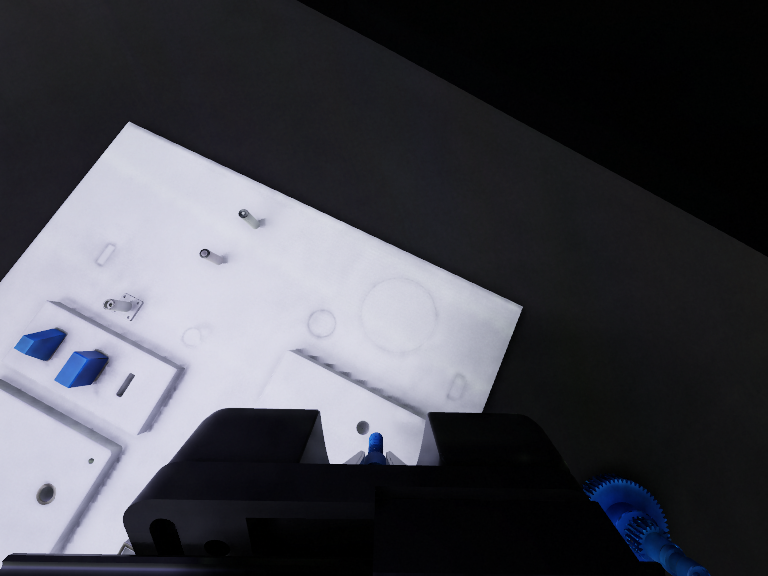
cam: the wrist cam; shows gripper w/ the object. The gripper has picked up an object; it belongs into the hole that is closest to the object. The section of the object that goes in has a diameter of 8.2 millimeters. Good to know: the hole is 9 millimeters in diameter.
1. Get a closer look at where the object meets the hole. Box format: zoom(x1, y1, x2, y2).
zoom(340, 370, 440, 470)
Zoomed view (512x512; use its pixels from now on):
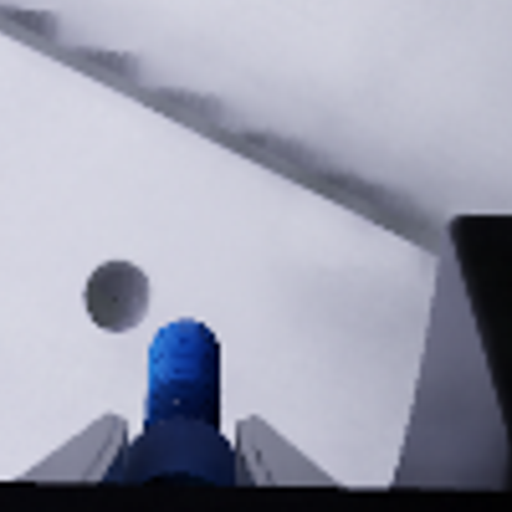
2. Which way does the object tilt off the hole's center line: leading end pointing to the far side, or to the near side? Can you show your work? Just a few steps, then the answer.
Leading end at (184, 349)
20 mm back along its center line: (179, 473)
If it were straight, that would be at (184, 418)
The difference has a component of 58.9 px to the far side
At about 10.99 px/mm, that's 58.9 / 10.99 = 5.4 mm
Its tail end leans asin(5.4 / 20) = 16° that way, so its leading end points to the near side
=> near side
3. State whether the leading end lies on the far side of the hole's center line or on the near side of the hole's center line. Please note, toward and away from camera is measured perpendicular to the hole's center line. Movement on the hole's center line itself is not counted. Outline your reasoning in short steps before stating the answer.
Leading end at (184, 349), hole at (118, 296)
Gap along the axis ≈ 33.0 mm
Pushed straight in, it lands at (185, 266)
Its miss has a component of 34.6 px to the near side
Scale that way ≈ 7.87 px/mm
Offset = 34.6 / 7.87 = 4.4 mm
=> near side
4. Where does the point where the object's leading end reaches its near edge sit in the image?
(187, 315)
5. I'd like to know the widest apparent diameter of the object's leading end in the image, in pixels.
71 px
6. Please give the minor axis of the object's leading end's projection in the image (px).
68 px
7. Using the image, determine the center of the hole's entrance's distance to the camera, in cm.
21.6 cm
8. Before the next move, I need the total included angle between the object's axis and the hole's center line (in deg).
16 degrees
